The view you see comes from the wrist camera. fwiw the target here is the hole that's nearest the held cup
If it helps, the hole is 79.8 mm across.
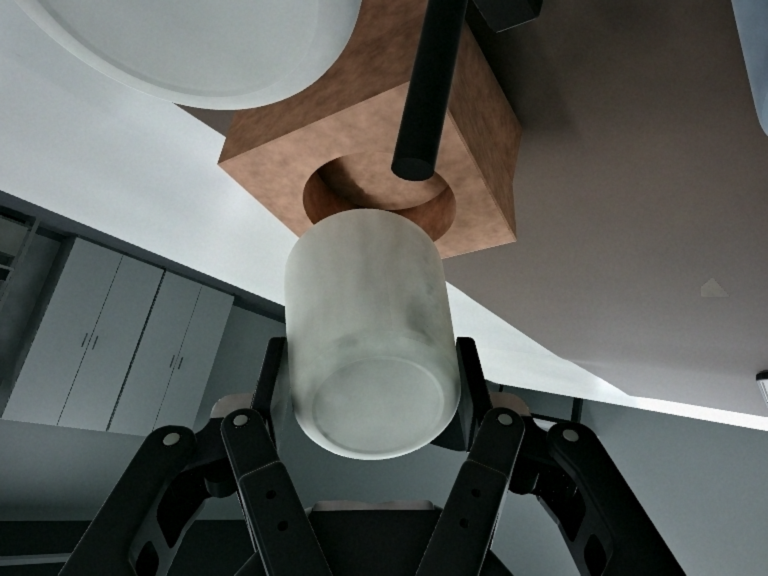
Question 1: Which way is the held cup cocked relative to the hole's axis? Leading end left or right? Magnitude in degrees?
6.6 degrees left

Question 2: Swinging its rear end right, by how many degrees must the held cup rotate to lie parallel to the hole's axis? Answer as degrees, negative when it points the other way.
-6.6

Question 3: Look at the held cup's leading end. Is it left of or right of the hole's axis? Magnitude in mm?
3 mm left

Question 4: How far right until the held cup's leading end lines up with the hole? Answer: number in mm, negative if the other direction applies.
3

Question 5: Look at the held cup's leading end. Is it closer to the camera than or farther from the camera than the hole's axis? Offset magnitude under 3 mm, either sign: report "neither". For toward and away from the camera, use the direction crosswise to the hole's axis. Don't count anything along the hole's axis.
neither

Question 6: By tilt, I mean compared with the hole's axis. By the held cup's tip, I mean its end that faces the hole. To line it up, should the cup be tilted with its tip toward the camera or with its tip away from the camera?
Tilt it 29.1° with its tip toward the camera.
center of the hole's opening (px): x=379, y=209
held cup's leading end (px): x=364, y=283
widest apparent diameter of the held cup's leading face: 160 px
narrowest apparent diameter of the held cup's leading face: 137 px
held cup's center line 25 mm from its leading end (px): x=367, y=312
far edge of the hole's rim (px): x=374, y=252
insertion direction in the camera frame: [0.07, -0.86, 0.51]
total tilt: 29.7 degrees
